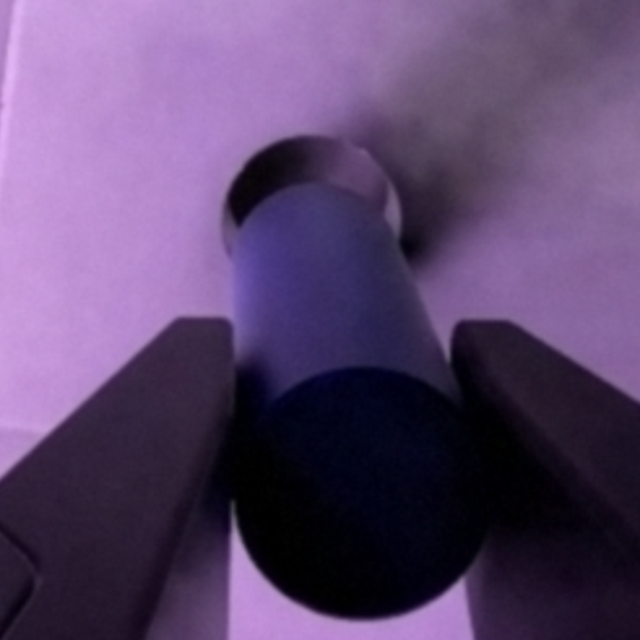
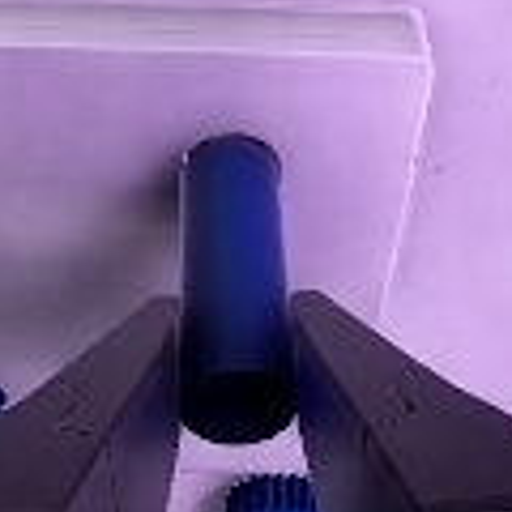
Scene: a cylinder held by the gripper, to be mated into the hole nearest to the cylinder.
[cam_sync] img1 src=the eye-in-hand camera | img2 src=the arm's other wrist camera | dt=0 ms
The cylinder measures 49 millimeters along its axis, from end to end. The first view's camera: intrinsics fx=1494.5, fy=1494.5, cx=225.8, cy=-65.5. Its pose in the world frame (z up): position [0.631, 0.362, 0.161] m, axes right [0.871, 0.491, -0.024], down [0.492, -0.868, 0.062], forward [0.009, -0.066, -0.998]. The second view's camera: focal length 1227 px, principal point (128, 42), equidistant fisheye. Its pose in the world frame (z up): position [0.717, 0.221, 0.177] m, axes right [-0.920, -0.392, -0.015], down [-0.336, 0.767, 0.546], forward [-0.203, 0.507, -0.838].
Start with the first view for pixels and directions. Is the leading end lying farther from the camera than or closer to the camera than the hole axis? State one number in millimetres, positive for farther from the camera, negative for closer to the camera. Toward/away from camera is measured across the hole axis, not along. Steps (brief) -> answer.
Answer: The first view: leading end at (315, 265), hole at (311, 222)
The second view: leading end at (229, 175), hole at (230, 175)
Let g be the gap along the axis, d the offset away from the first view's camera, and s the offset to the right in the first view
s ≈ -0.1 mm
In the first view it looks 3.9 mm out along the axis: 0.25 g + 0.97 d = 3.9
In the second view it looks 0.0 mm out along the axis: 0.63 g - 0.77 d + 0.1 s = 0.0
Solving: g = 3.7 mm, d = 3.1 mm
Final answer: 3.1
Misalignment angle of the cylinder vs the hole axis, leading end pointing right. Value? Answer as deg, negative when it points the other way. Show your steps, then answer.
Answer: Leading end at (315, 265)
30 mm back along its center line: (338, 379)
If it were straight, that would be at (330, 381)
The difference has a component of 8.6 px right
At about 13.73 px/mm, that's 8.6 / 13.73 = 0.6 mm
Its back end leans asin(0.6 / 30) = 1° that way, so its leading end points left
Final answer: -1
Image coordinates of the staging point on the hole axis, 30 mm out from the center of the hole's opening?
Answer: (324, 324)
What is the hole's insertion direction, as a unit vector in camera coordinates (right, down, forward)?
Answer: [0.02, -0.06, 1.00]
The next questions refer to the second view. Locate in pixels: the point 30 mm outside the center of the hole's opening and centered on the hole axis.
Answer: (240, 304)
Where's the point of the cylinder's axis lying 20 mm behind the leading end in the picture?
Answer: (233, 261)
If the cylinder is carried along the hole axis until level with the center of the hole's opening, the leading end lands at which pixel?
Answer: (228, 160)
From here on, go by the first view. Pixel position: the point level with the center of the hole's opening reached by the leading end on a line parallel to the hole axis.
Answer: (314, 254)
